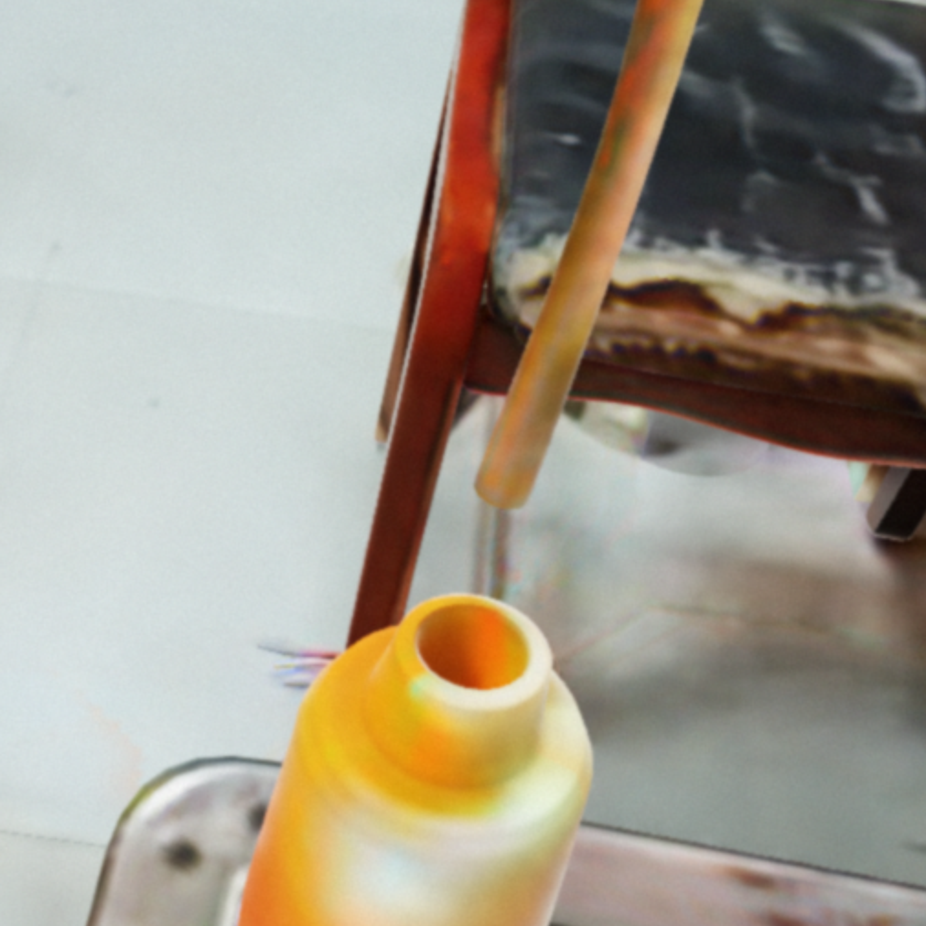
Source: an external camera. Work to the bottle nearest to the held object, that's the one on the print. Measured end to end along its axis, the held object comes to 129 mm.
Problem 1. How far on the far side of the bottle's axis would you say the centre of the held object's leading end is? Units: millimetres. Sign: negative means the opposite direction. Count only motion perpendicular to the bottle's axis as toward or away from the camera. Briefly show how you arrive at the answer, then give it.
Lower end at [500, 495], bottle at [473, 647]
Gap along the axis ≈ 25.8 mm
Pushed straight in, it lands at [457, 640]
Its miss has a component of 1.6 px to the far side
Scale that way ≈ 5.6 px/mm
Offset = 1.6 / 5.6 = 0.3 mm
=> 0.3
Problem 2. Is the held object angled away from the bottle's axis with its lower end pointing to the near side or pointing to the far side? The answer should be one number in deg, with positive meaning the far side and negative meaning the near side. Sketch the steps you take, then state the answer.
If it were straight, the held object would be seen about 49° from end-on
It's seen about 48° from end-on
Its top leans 49 - 48 = 1° to the near side, so its lower end points to the far side
=> 1
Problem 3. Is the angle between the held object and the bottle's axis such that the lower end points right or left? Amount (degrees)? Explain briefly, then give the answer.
Lower end at [500, 495]
50 mm back along its center line: [624, 122]
If it were straight, that would be at [611, 116]
The difference has a component of 13.9 px right
At about 10.55 px/mm, that's 13.9 / 10.55 = 1.3 mm
Its top leans asin(1.3 / 50) = 1° that way, so its lower end points left
=> Left, 1 degree
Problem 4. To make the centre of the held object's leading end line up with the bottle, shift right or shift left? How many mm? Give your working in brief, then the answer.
Lower end at [500, 495], bottle at [473, 647]
Gap along the axis ≈ 25.8 mm
Pushed straight in, it lands at [457, 640]
Its miss has a component of 17.3 px left
Scale that way ≈ 7.83 px/mm
Offset = 17.3 / 7.83 = 2.2 mm
=> Right, 2.2 mm
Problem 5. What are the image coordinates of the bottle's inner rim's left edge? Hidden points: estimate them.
[418, 630]
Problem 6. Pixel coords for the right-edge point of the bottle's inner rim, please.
[529, 663]
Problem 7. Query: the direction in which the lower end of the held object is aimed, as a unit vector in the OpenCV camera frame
[-0.12, 0.67, 0.74]
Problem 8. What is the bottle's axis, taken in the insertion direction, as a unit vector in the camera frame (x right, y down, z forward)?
[-0.10, 0.68, 0.73]
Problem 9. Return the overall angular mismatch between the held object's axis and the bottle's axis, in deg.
2 degrees
